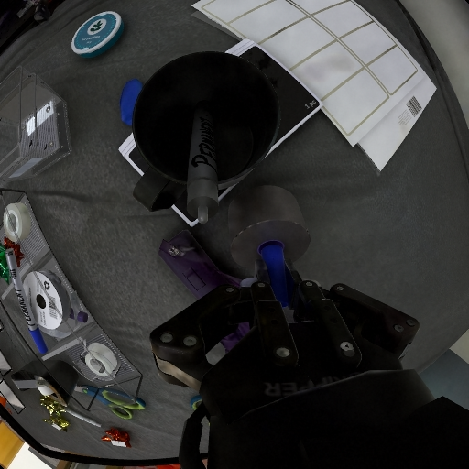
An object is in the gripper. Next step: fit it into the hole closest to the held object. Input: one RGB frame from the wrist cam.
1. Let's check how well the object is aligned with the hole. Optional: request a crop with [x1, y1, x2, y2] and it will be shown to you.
[220, 220, 320, 320]
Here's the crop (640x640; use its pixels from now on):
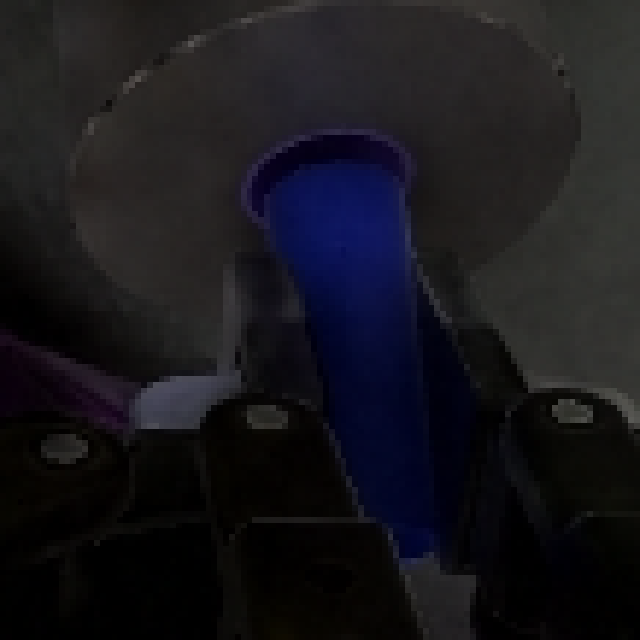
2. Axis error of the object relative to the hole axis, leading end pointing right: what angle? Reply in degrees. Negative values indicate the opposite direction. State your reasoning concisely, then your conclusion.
Leading end at (334, 198)
30 mm back along its center line: (358, 424)
If it were straight, that would be at (376, 413)
The difference has a component of 20.2 px left
At about 9.0 px/mm, that's 20.2 / 9.0 = 2.2 mm
Its back end leans asin(2.2 / 30) = 4° that way, so its leading end points right
Final answer: +4
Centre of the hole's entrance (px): (328, 185)
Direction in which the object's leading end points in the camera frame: [-0.01, -0.80, 0.60]
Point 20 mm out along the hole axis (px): (355, 322)
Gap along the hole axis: 2.3 mm
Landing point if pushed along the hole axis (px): (331, 184)
